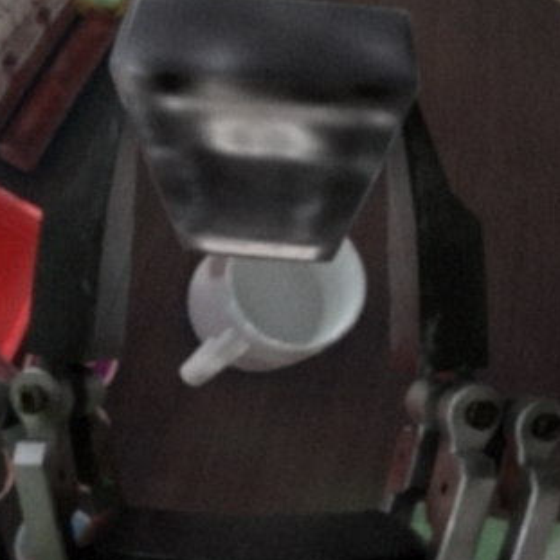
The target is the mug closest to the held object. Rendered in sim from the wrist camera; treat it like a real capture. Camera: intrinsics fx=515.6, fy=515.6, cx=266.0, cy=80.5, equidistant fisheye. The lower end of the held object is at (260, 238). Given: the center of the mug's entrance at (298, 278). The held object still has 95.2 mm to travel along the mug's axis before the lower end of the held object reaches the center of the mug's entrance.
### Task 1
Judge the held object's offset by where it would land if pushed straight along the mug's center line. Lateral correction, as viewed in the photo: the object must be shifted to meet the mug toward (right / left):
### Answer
Right

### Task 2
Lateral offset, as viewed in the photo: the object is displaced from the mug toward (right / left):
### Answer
Left

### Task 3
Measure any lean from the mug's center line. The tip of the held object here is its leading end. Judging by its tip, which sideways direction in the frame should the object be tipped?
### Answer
Left

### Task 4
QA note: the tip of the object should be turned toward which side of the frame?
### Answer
Left

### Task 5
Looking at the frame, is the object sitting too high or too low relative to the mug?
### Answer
Too low

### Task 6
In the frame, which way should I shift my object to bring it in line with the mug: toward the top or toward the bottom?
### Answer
top

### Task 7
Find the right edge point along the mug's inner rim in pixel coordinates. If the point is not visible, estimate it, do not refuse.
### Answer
(361, 280)

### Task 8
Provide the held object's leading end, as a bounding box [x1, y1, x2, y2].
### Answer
[185, 208, 333, 266]

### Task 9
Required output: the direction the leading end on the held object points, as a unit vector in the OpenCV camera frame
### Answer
[-0.02, 0.58, 0.82]

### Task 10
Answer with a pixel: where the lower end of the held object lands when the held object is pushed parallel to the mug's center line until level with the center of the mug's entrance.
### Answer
(209, 287)
